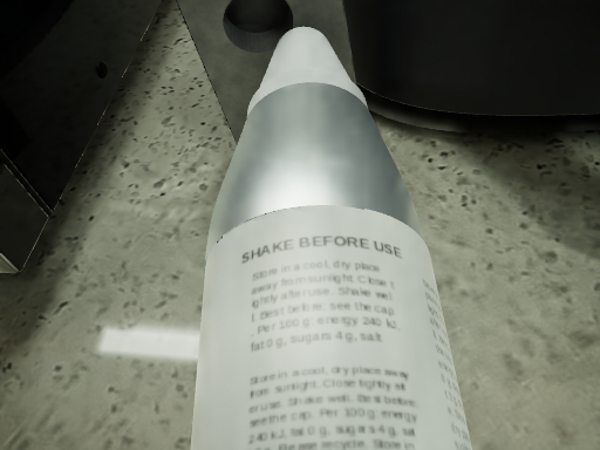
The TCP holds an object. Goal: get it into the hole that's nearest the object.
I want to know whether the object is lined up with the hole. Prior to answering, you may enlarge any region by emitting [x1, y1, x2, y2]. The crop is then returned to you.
[140, 0, 420, 280]
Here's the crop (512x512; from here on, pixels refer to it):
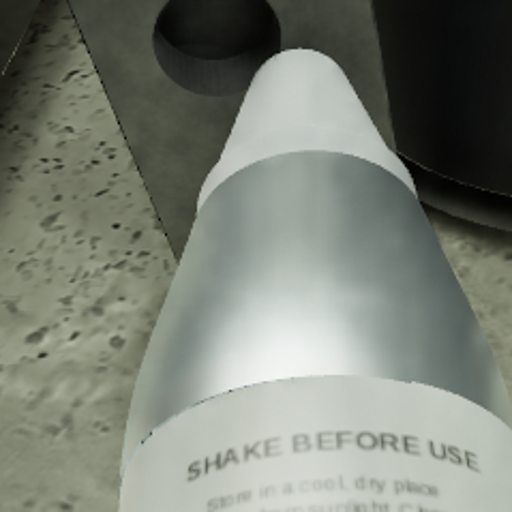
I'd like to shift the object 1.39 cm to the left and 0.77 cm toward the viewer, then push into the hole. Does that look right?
No. Swing the object's back end 4° to the right, pivoting on its leading end. Then make that move, and push it straight in.
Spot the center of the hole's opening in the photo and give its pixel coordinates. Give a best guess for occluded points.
(217, 41)
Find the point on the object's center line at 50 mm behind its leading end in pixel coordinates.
(310, 272)
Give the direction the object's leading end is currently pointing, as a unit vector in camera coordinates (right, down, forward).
[-0.03, -0.79, 0.61]
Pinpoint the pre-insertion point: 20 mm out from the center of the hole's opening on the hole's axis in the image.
(224, 106)
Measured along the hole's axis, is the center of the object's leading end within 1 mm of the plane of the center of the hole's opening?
no
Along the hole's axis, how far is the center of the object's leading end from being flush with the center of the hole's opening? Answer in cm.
0.58 cm
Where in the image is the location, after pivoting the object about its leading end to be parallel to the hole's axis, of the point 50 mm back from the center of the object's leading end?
(332, 270)
